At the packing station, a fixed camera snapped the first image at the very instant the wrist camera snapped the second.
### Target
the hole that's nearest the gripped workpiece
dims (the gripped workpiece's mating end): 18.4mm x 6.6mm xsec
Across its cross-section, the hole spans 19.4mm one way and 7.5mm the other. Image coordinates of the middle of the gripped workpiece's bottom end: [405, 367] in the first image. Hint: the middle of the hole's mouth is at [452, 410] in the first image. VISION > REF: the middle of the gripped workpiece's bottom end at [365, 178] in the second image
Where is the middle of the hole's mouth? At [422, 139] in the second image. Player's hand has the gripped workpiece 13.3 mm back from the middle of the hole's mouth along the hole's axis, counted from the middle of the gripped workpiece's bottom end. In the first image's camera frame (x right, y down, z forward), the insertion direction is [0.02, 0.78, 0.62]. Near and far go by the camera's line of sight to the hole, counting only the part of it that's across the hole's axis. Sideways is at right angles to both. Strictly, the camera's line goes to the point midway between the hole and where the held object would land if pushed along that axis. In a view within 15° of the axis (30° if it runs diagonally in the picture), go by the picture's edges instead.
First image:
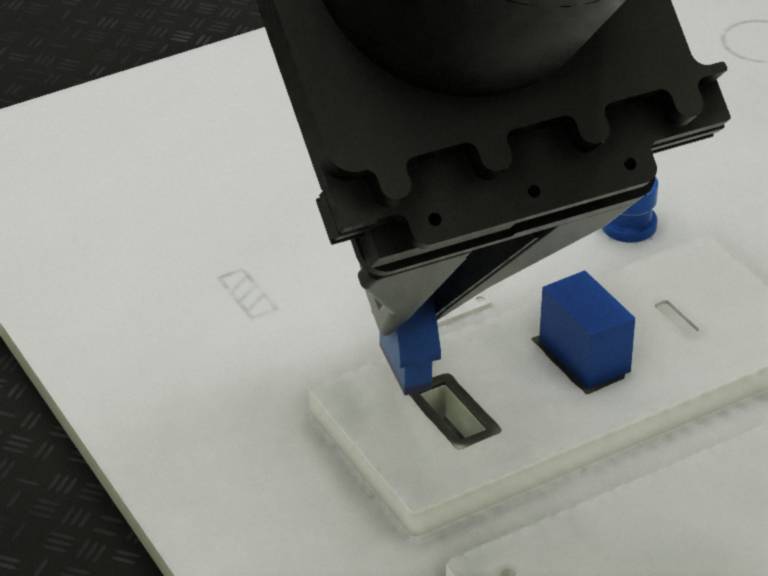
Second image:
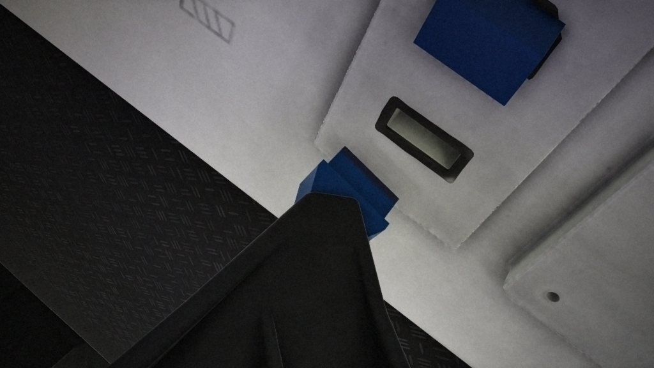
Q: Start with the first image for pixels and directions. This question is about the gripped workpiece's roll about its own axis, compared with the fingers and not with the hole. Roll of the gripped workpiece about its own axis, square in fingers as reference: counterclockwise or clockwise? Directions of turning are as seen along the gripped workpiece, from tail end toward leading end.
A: Clockwise

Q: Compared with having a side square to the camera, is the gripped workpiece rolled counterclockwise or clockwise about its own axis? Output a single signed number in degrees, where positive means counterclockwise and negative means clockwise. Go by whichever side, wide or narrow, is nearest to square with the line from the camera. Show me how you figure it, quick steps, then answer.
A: Across its leading end, its midline runs from [391, 370] to [418, 364]
Square to the camera, that would run from [391, 367] to [419, 367]
So it's rolled about 19° counterclockwise
Final answer: 19

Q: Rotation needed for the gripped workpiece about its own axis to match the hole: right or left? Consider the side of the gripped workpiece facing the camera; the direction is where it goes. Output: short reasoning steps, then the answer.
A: Across its leading end, its midline runs from [391, 370] to [418, 364]
Matched to the hole, that would run from [392, 371] to [417, 362]
So it's rolled about 12° left
Final answer: Right

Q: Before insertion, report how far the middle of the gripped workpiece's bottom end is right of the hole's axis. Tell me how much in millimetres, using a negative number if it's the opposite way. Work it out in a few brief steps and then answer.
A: Leading end at [405, 367], hole at [452, 410]
Gap along the axis ≈ 13.3 mm
Pushed straight in, it lands at [406, 410]
Its miss has a component of 46.7 px left
Scale that way ≈ 4.31 px/mm
Offset = 46.7 / 4.31 = 10.8 mm
Final answer: -10.8
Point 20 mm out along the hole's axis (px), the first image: [452, 343]
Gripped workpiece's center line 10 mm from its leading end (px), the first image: [405, 333]
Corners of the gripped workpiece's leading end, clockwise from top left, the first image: [379, 345], [406, 339], [432, 389], [404, 395]
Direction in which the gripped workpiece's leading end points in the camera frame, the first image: [0.00, 0.78, 0.62]
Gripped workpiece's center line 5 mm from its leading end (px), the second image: [355, 189]
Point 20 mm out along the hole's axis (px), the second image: [385, 184]
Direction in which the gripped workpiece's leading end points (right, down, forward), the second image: [0.51, -0.55, 0.67]
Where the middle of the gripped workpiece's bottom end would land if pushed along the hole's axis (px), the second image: [389, 151]

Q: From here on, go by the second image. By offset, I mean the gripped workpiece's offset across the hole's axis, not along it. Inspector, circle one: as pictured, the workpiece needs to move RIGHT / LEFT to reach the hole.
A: Right

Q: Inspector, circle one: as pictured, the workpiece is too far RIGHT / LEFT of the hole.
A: Left

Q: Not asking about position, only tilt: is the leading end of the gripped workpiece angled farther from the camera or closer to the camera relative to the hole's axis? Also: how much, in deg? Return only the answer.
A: Farther, 1°
